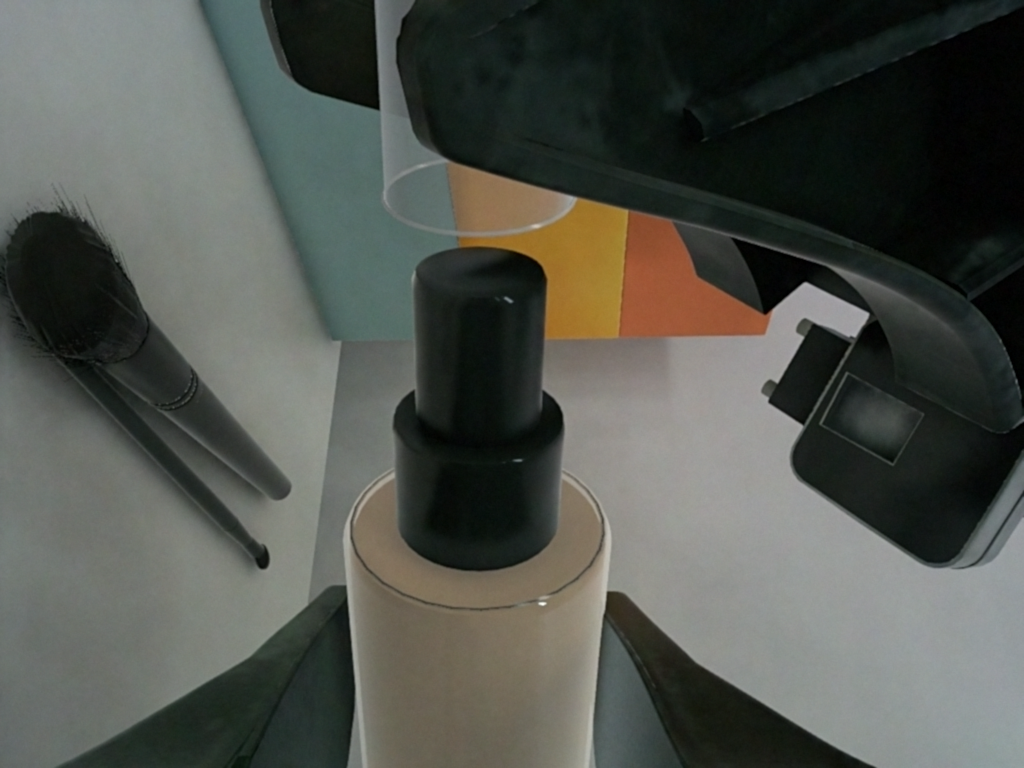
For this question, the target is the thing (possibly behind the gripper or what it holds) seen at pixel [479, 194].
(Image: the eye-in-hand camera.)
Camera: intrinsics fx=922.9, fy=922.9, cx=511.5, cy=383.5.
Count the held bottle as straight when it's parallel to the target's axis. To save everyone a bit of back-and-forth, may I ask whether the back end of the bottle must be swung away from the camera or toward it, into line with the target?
Away
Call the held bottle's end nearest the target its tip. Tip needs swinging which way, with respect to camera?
Toward the camera.
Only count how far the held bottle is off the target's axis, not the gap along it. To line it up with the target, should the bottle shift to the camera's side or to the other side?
the other side
